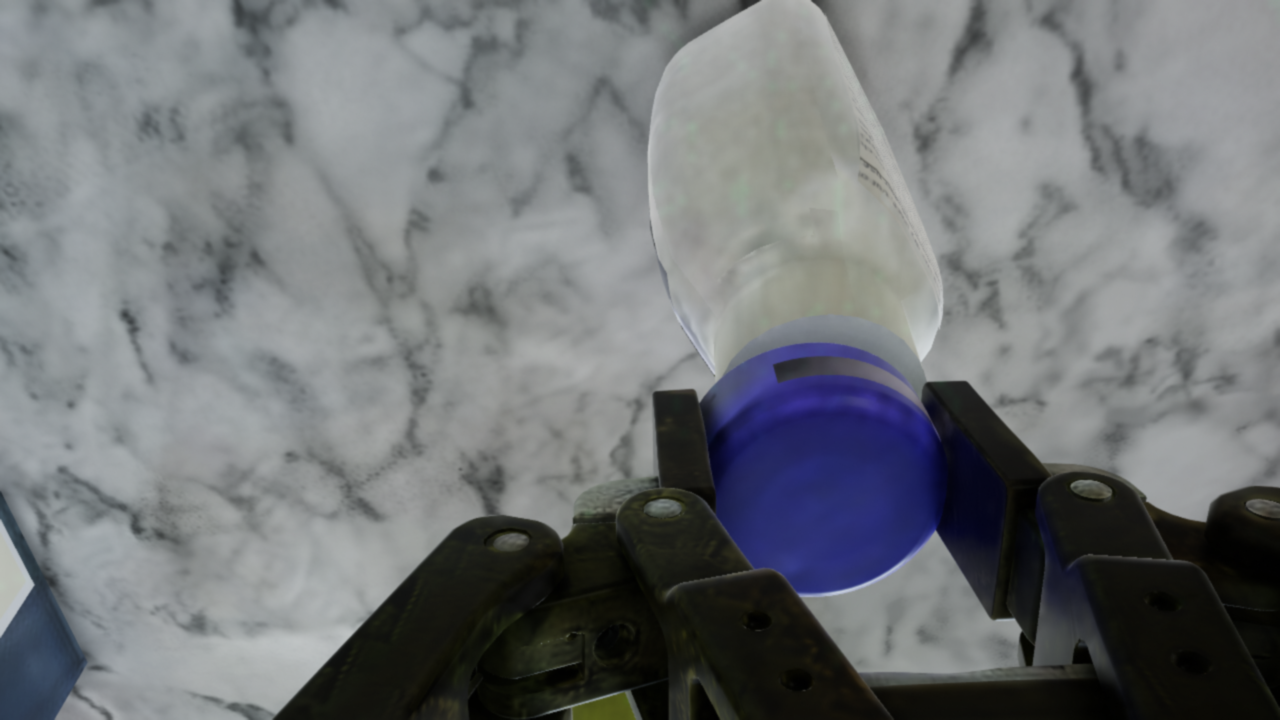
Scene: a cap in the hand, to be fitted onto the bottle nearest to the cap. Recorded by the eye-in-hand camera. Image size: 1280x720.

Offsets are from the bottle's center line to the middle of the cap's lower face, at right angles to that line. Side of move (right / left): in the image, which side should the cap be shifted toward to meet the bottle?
Right
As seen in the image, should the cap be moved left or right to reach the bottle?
Right
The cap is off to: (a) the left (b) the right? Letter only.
a
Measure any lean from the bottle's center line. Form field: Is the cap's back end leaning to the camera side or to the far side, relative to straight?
The back end leans 5° to the camera side.
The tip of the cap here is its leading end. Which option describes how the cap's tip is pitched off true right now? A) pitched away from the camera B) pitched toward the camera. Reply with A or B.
A
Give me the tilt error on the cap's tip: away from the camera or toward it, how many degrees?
Away from the camera, 5°
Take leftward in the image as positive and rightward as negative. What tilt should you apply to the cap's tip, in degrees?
-5°
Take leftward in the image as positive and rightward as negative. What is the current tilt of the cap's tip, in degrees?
5°
